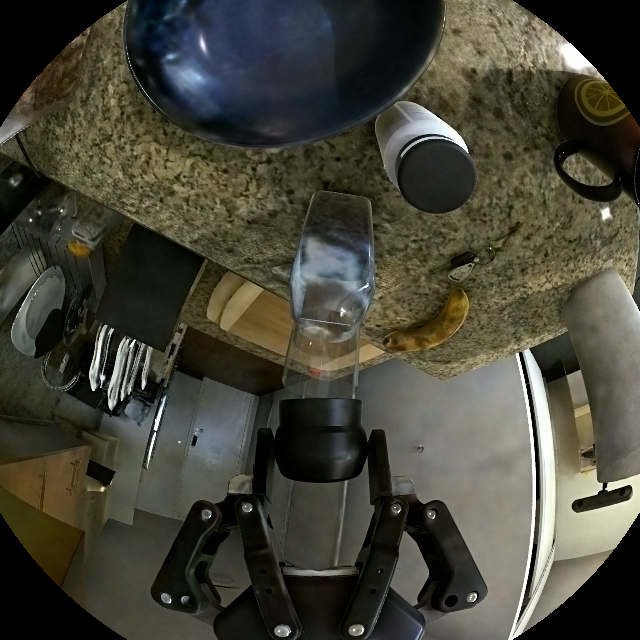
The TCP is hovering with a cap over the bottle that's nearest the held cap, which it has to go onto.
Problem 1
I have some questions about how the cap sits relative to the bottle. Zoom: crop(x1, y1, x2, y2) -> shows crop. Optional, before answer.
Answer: crop(240, 350, 380, 490)
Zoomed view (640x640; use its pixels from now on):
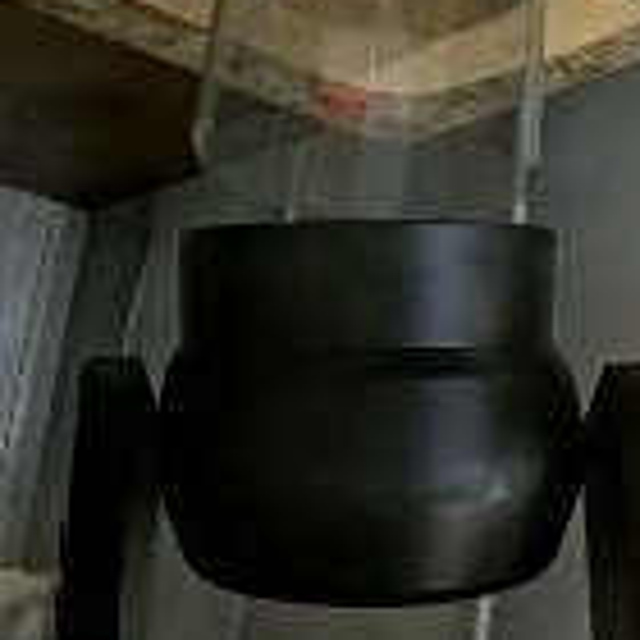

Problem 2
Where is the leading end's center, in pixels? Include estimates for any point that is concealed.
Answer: [368, 237]

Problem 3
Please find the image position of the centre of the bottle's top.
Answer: [361, 177]

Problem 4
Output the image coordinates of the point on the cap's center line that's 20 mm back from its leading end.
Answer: [369, 396]

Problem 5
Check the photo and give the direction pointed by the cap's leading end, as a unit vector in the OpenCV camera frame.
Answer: [0.00, -0.92, 0.39]

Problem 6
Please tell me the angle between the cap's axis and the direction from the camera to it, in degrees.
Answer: 85.5

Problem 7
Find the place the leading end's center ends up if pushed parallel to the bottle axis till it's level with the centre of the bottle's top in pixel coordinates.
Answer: [375, 180]

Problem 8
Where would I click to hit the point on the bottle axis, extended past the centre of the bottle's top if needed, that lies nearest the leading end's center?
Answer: [354, 234]

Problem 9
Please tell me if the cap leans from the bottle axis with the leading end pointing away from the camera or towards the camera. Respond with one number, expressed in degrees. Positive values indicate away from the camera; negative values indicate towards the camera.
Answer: -10.9

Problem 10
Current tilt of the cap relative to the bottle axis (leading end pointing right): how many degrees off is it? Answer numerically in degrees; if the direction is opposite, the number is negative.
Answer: -7.0

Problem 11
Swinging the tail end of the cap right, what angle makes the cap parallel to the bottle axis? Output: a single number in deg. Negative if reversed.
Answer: -7.0

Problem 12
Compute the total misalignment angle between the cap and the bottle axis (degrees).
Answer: 12.9
